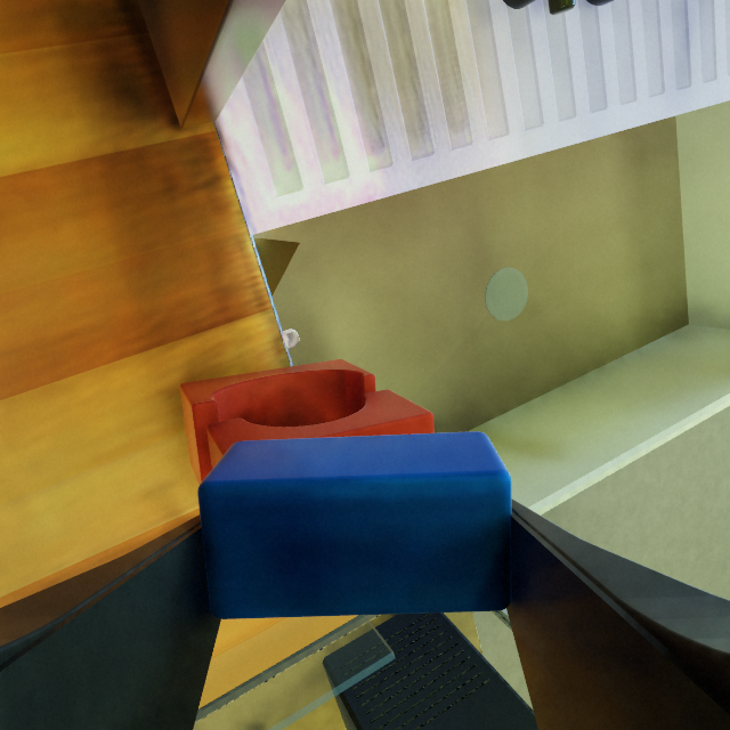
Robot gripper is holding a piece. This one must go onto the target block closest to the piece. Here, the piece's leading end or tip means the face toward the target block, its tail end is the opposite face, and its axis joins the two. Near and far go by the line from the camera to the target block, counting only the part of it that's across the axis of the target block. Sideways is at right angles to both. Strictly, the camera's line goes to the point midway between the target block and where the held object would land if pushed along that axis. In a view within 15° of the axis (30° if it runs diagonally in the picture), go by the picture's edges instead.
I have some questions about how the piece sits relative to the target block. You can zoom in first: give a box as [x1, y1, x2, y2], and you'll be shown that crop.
[100, 210, 510, 620]
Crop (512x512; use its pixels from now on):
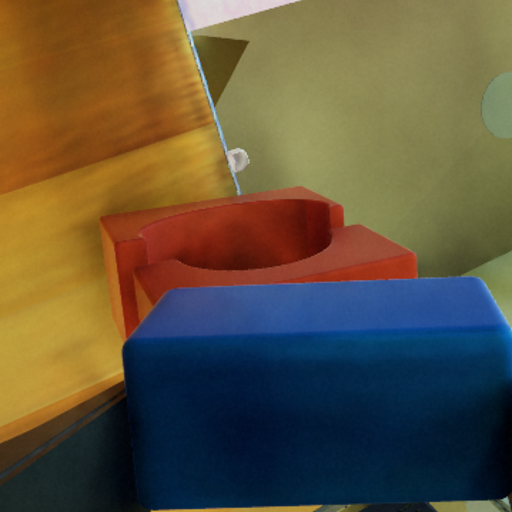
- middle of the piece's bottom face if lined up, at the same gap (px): [335, 374]
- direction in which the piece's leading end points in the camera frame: [0.02, -0.18, 0.98]
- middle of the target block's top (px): [303, 342]

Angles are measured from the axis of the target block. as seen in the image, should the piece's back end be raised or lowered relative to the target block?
it should be raised.

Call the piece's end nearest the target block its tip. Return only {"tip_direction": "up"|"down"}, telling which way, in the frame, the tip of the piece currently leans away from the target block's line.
{"tip_direction": "up"}
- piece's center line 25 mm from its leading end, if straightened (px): [390, 411]
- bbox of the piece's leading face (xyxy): [166, 273, 482, 423]

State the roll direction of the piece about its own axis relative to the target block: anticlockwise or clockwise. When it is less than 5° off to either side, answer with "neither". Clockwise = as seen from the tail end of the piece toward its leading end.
neither

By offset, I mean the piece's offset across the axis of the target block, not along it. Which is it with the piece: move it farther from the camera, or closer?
Move it farther from the camera, 5 mm.

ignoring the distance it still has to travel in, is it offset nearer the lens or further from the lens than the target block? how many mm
nearer the lens, 5 mm
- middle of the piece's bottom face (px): [326, 350]
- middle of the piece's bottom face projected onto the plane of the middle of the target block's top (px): [295, 320]
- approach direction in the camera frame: [-0.42, -0.19, 0.89]
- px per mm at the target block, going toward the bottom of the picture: 4.6

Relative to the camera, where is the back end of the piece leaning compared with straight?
Toward the camera
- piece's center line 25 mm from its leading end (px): [322, 415]
